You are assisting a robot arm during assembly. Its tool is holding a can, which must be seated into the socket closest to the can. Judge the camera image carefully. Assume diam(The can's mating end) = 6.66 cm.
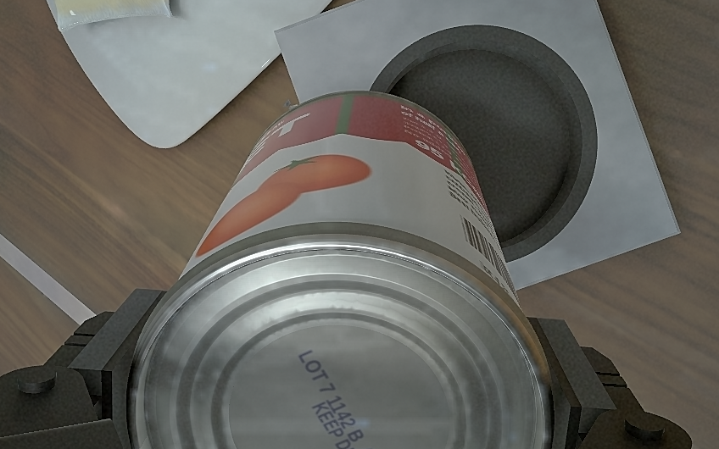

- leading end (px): [358, 209]
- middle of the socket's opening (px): [476, 145]
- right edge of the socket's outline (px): [583, 145]
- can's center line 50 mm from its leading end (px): [351, 290]
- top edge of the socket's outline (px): [476, 39]
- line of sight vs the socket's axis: 7.3 degrees
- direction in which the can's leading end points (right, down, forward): [0.05, -0.34, 0.94]
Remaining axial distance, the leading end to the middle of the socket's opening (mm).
Unclear from nearly end-on: roughly 35 to 63 mm. A side view would help.
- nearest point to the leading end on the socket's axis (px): [494, 137]
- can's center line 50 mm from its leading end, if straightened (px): [350, 215]
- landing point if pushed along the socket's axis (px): [362, 206]
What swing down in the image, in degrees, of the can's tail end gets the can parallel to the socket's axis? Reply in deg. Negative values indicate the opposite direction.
-18.8
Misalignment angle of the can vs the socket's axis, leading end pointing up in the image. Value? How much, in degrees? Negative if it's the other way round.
18.8
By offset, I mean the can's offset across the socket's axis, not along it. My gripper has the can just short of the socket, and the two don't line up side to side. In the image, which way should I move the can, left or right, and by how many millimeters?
Right, 37.0 mm
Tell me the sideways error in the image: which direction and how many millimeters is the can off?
Left, 37.0 mm
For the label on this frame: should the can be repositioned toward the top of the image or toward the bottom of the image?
Top
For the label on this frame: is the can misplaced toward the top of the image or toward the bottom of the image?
Bottom
